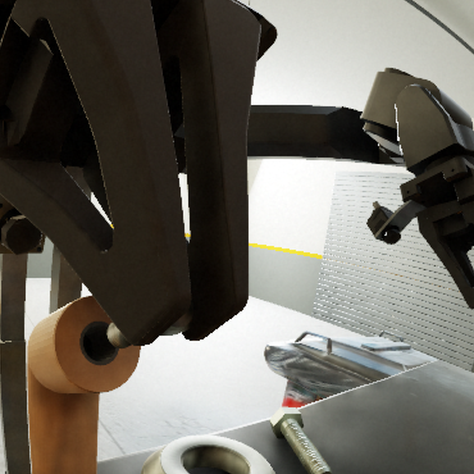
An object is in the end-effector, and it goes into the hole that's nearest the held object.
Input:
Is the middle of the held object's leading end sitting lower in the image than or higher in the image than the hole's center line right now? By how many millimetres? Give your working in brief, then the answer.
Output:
Leading end at (118, 335), hole at (100, 343)
Gap along the axis ≈ 8.9 mm
Pushed straight in, it lands at (99, 341)
Its miss has a component of 2.3 px up in the image
Scale that way ≈ 4.36 px/mm
Offset = 2.3 / 4.36 = 0.5 mm
Final answer: Higher, 0.5 mm
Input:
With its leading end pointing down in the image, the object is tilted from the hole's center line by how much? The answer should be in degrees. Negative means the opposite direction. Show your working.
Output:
Leading end at (118, 335)
10 mm back along its center line: (141, 322)
If it were straight, that would be at (144, 328)
The difference has a component of 6.4 px up in the image
At about 5.33 px/mm, that's 6.4 / 5.33 = 1.2 mm
Its back end leans asin(1.2 / 10) = 7° that way, so its leading end points down in the image
Final answer: 7
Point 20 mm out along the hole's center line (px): (148, 330)
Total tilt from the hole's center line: 7 degrees
